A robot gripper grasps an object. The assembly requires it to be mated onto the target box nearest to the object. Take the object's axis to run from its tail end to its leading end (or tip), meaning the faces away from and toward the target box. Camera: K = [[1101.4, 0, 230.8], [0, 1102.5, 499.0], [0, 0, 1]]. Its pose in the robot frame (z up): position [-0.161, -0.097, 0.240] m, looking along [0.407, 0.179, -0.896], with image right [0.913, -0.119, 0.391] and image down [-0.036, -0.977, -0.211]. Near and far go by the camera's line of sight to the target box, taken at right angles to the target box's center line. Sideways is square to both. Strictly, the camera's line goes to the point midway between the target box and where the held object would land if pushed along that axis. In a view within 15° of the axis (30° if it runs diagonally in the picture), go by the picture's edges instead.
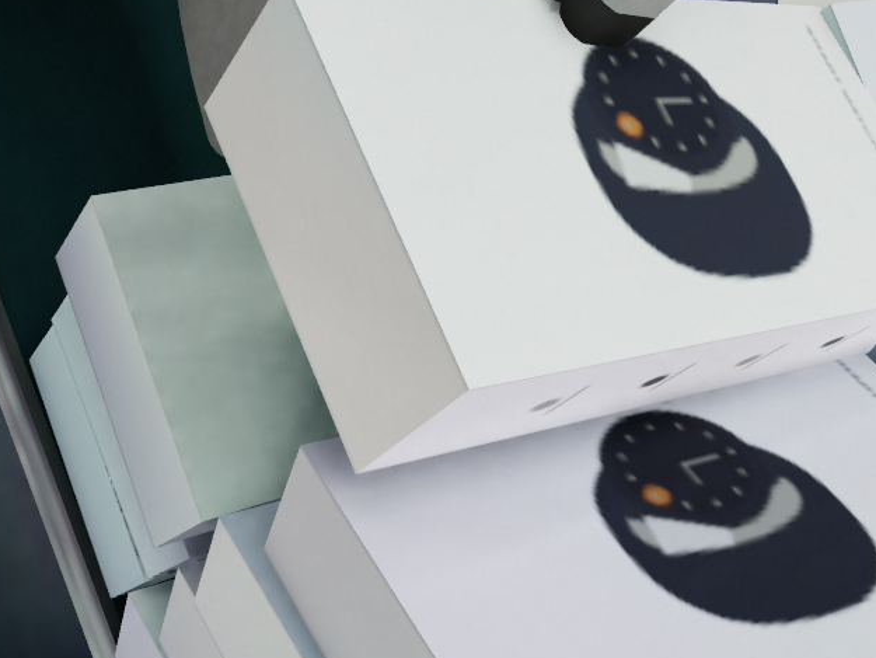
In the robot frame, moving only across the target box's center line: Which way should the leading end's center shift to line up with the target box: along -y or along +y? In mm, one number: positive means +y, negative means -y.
6.5
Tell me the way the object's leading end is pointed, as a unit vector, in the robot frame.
[-0.06, -0.16, -0.99]
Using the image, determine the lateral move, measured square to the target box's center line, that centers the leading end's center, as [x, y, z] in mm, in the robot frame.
[-8.5, 6.5, 0.0]
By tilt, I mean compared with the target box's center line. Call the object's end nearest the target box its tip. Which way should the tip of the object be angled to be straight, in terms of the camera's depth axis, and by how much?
Away from the camera, 8°
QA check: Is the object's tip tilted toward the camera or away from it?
The tip is tilted 8° toward the camera.
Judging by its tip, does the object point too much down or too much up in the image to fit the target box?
down
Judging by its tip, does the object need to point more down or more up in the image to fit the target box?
up
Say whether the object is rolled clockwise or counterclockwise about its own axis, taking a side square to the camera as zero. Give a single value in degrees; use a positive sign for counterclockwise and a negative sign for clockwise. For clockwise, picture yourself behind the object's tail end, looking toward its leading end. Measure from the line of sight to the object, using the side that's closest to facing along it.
-22
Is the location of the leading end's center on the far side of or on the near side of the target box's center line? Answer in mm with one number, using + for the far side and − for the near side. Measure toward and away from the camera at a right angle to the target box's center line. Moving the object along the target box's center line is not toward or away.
4.2
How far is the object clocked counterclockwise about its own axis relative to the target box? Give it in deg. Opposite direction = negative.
-2
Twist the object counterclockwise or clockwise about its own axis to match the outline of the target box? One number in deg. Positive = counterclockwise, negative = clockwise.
2
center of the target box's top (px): [426, 293]
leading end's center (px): [569, 248]
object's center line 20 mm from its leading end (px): [634, 195]
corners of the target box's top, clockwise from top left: [89, 193], [597, 118], [694, 373], [201, 523]
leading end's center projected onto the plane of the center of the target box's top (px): [457, 318]
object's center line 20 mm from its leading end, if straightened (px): [633, 208]
